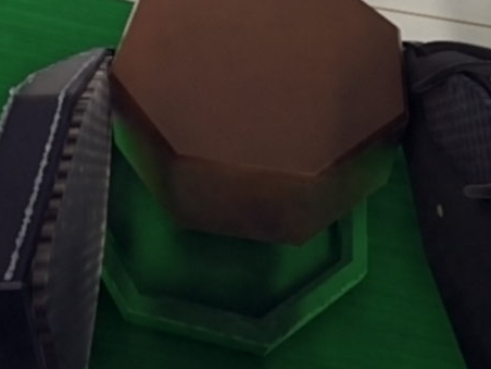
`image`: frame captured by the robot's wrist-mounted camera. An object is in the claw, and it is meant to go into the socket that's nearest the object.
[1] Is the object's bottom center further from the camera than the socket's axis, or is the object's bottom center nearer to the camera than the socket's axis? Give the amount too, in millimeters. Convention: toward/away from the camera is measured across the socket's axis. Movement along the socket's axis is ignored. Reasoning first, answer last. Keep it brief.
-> Bottom at (254, 120), socket at (225, 175)
Gap along the axis ≈ 14.2 mm
Pushed straight in, it lands at (235, 165)
Its miss has a component of 13.5 px further from the camera
Scale that way ≈ 4.64 px/mm
Offset = 13.5 / 4.64 = 2.9 mm
Final answer: Further, 2.9 mm

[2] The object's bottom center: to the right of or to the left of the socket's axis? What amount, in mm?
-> Right, 1.1 mm

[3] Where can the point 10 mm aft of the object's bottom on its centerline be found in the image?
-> (257, 82)

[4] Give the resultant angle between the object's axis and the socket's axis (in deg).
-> 10 degrees
